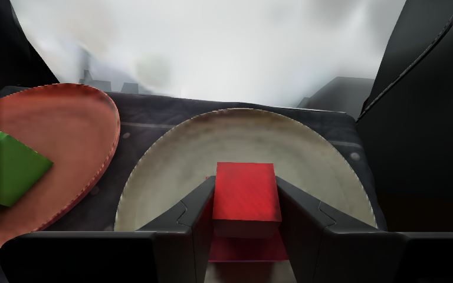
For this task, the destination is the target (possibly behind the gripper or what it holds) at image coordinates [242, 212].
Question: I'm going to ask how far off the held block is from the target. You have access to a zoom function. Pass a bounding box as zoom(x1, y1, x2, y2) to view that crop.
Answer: zoom(180, 83, 380, 283)
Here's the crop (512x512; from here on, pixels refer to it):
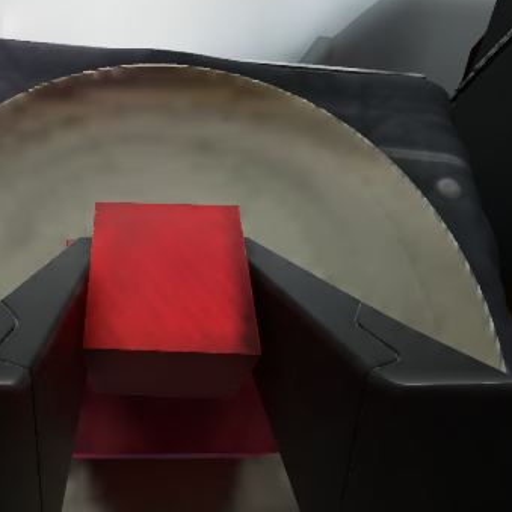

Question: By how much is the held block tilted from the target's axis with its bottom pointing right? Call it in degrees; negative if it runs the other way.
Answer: -1

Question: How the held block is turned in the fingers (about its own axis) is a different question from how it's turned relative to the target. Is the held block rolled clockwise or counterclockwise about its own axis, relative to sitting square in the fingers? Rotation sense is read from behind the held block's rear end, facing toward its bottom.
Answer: clockwise

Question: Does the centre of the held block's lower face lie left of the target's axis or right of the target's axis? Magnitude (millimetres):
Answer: 0.4 mm left

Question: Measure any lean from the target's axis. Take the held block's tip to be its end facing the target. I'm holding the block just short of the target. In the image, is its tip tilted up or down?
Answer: Down

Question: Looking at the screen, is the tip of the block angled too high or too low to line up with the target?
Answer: Too low

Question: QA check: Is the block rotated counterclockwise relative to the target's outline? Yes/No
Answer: No

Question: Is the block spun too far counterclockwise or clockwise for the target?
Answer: Clockwise

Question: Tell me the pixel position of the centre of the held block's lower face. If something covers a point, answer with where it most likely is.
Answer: (160, 328)

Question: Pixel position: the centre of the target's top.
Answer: (161, 331)

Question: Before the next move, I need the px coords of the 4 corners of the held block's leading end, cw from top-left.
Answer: (101, 268), (218, 272), (231, 400), (92, 395)

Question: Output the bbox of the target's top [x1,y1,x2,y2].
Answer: [51, 233, 285, 455]

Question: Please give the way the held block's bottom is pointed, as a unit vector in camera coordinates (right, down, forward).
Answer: [0.01, 0.66, 0.75]

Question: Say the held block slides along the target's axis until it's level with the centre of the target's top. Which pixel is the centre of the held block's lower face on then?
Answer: (159, 332)

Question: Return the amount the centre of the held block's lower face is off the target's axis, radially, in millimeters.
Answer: 0.5
